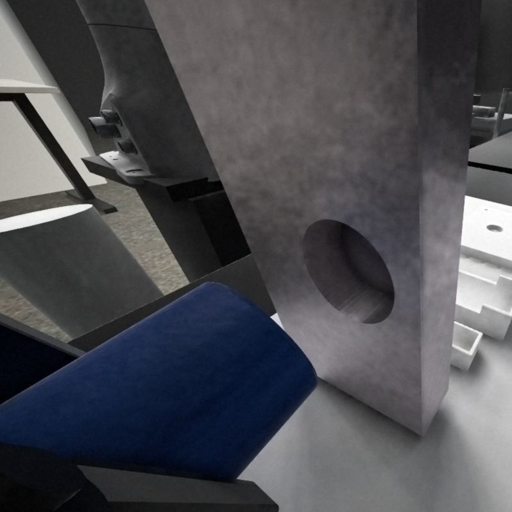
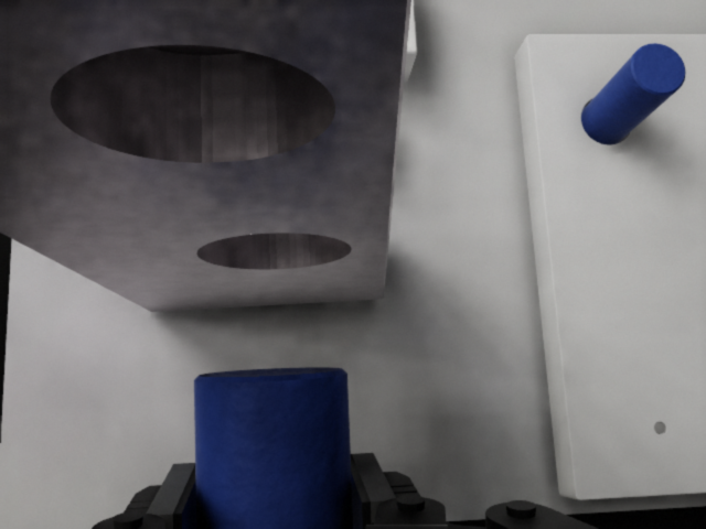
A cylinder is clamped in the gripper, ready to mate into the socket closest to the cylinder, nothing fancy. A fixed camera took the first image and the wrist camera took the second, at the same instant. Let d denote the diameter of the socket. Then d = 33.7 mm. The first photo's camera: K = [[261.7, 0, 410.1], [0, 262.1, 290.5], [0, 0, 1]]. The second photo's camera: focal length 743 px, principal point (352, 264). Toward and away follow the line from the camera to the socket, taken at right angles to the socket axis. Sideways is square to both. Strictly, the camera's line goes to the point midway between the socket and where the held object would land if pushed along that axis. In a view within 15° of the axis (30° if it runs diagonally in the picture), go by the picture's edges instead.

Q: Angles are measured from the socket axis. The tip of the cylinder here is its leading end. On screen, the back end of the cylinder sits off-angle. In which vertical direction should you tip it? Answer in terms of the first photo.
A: Up
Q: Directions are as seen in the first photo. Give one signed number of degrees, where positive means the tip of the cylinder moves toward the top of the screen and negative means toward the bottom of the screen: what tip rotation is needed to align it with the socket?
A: -5
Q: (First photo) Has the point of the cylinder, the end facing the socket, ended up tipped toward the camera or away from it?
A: Toward the camera
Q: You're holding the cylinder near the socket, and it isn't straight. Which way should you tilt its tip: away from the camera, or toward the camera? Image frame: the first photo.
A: away
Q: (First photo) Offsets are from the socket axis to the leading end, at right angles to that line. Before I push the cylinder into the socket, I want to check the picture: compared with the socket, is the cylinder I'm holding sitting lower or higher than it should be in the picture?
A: lower
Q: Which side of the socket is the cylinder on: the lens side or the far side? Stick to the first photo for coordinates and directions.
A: the far side
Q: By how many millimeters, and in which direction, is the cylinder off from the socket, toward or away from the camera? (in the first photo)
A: 3 mm away from the camera
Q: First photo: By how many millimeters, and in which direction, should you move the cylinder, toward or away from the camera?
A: 3 mm toward the camera
